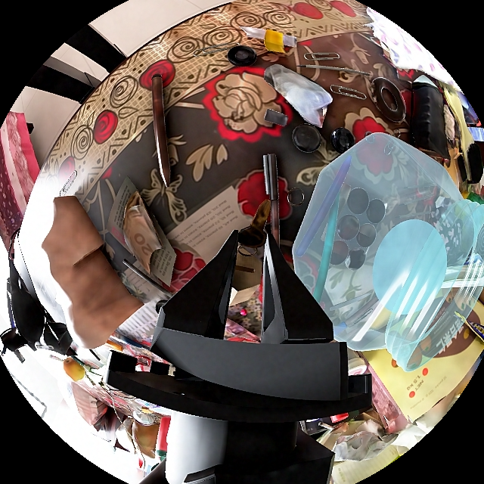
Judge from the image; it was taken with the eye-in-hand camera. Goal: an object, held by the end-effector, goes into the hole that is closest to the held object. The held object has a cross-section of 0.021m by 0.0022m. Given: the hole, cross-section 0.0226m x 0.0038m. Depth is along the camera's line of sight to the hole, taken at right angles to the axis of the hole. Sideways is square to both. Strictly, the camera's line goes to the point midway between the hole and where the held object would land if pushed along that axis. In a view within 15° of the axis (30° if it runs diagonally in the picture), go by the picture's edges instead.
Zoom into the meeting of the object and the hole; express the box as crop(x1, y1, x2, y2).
crop(180, 180, 300, 300)
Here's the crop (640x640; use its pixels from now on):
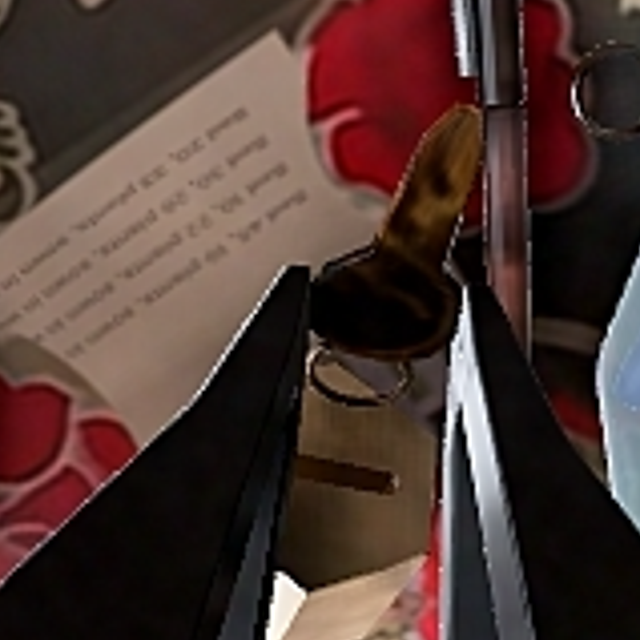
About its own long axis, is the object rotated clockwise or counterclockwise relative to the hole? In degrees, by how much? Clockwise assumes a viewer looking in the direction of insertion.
clockwise, 0.5°
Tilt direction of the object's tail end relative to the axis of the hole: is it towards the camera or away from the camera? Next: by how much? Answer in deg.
away, 1.1°
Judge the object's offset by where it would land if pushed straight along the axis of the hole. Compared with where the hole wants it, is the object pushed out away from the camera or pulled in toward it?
Pushed out
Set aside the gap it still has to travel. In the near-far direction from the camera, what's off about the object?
It's too far from the camera.
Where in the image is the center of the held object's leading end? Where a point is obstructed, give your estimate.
(345, 402)
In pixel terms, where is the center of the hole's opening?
(322, 470)
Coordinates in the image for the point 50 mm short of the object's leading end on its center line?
(453, 146)
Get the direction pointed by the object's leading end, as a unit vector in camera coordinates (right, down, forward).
[-0.22, 0.60, 0.77]
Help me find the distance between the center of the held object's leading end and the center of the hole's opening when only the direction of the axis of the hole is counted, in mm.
0 mm
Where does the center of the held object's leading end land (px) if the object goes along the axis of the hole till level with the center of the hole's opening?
(345, 404)
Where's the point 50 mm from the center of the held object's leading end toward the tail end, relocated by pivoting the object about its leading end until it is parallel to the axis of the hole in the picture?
(457, 153)
